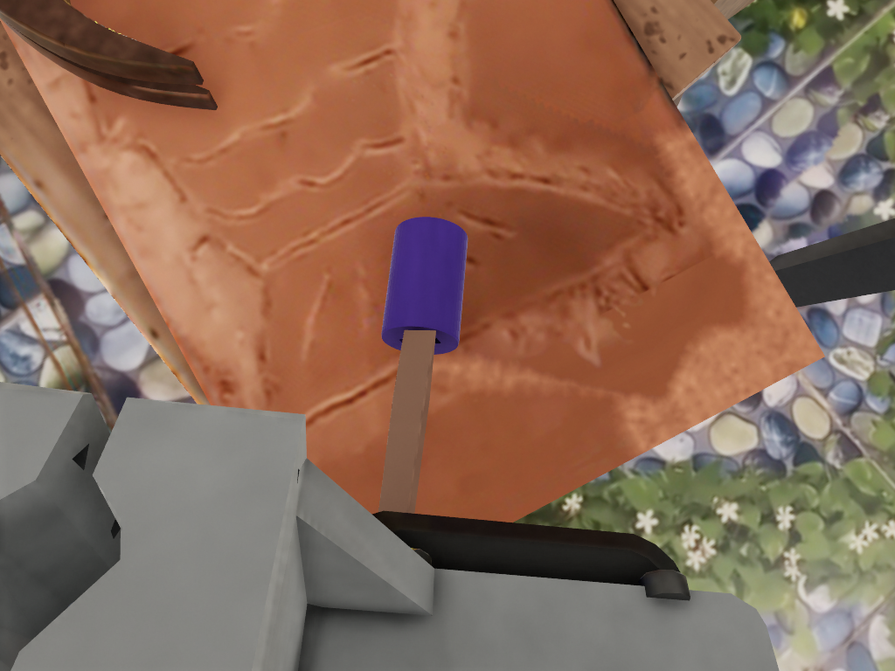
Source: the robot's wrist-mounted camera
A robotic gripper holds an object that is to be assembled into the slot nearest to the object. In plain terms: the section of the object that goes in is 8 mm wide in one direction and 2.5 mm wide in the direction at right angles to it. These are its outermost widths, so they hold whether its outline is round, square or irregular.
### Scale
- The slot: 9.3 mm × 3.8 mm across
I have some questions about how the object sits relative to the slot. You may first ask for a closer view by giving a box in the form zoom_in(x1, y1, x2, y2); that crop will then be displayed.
zoom_in(310, 270, 520, 480)
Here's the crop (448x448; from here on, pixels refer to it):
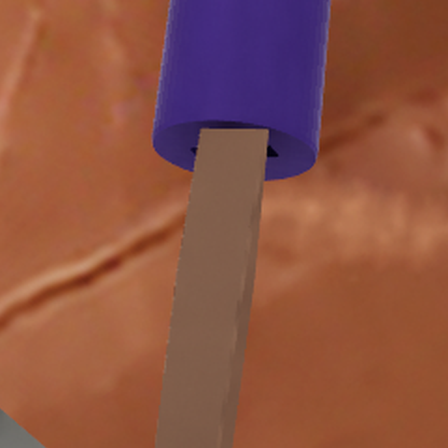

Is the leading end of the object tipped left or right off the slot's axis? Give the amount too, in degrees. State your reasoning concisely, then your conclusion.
Leading end at (234, 129)
20 mm back along its center line: (208, 325)
If it were straight, that would be at (213, 320)
The difference has a component of 3.8 px left
At about 10.22 px/mm, that's 3.8 / 10.22 = 0.4 mm
Its tail end leans asin(0.4 / 20) = 1° that way, so its leading end points right
Answer: Right, 1°

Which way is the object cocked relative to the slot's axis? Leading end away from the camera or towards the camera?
Towards

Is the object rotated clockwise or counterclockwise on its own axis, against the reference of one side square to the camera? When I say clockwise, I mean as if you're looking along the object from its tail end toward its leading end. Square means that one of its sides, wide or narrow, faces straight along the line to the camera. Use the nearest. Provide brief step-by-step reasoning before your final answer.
Across its leading end, its midline runs from (200, 129) to (268, 129)
Square to the camera, that would run from (195, 124) to (272, 134)
So it's rolled about 31° counterclockwise
Answer: Counterclockwise

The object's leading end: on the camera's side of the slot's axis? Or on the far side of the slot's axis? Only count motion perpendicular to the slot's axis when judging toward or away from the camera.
Camera's side
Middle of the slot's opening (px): (234, 152)
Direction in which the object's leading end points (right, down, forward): [0.12, -0.97, 0.20]
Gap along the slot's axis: 0.7 mm
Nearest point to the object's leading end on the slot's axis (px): (233, 158)
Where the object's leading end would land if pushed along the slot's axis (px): (234, 123)
